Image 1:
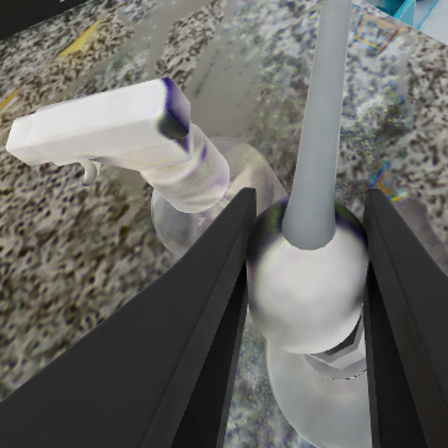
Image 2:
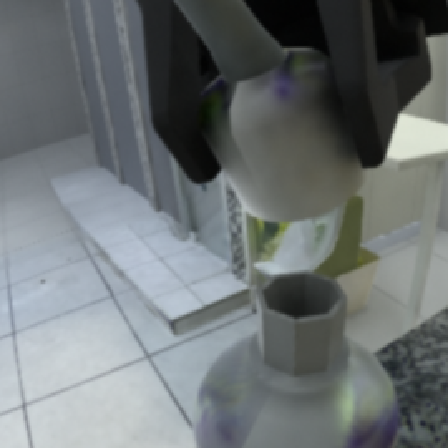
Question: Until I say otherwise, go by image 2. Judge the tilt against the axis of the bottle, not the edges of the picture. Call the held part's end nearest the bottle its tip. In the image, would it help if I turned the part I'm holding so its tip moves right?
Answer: No
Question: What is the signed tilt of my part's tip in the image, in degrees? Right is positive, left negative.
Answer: 16°
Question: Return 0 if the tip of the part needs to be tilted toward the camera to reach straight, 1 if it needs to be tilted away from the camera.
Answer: 0
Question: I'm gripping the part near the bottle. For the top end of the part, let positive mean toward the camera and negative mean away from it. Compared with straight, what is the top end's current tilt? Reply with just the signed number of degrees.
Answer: 18
